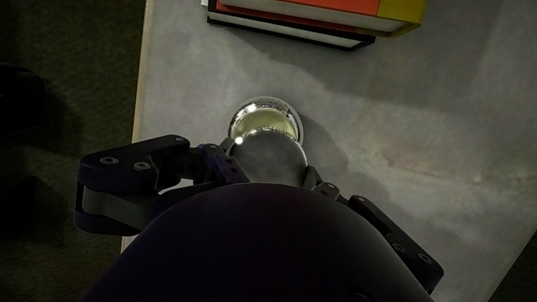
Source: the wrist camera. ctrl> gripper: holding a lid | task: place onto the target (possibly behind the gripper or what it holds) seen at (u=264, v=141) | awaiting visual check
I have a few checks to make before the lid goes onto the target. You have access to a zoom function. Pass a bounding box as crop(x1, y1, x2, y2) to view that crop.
crop(210, 80, 380, 250)
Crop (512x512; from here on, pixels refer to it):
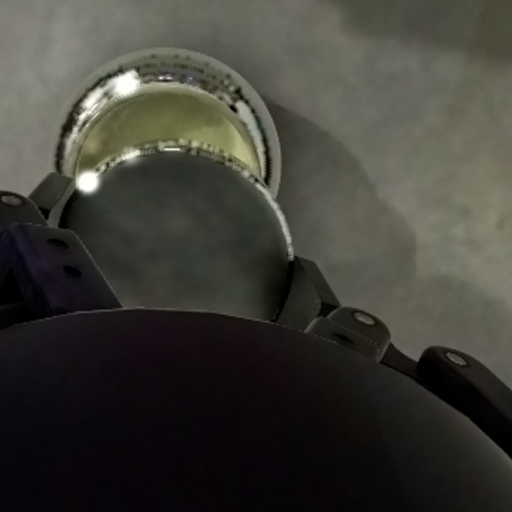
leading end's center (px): (172, 252)
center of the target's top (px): (164, 184)
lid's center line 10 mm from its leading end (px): (172, 264)
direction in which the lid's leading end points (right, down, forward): [0.00, -0.25, 0.97]
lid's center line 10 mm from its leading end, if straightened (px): (172, 264)
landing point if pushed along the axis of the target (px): (172, 223)
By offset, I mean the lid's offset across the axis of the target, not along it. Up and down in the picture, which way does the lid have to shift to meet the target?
Up
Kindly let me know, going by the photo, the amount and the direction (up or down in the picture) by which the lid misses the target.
Down, 13 mm
